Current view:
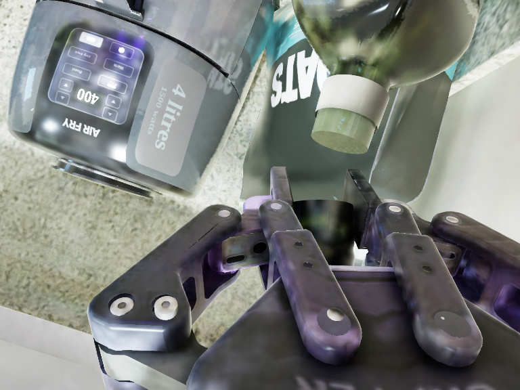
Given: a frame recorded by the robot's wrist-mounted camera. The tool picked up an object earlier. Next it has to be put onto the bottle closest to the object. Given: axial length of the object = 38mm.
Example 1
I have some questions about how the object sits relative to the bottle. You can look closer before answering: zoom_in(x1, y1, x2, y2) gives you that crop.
zoom_in(250, 90, 440, 280)
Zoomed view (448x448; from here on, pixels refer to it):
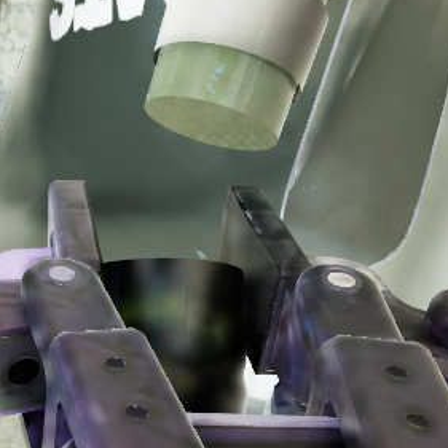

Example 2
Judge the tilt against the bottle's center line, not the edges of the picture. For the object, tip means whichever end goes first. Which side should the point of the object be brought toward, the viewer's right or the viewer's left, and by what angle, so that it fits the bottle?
The viewer's right, 18°

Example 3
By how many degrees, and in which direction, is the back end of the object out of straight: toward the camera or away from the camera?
5°, toward the camera

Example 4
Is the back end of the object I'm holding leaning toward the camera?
Yes.

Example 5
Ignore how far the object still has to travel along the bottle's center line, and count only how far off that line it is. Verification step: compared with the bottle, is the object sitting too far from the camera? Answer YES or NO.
NO

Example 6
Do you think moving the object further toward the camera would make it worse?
Yes
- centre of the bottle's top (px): (209, 124)
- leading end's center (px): (160, 274)
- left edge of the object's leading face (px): (80, 274)
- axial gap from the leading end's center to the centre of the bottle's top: 32 mm
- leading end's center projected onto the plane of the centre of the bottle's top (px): (211, 116)
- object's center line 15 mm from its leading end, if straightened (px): (136, 350)
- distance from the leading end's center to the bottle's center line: 5 mm
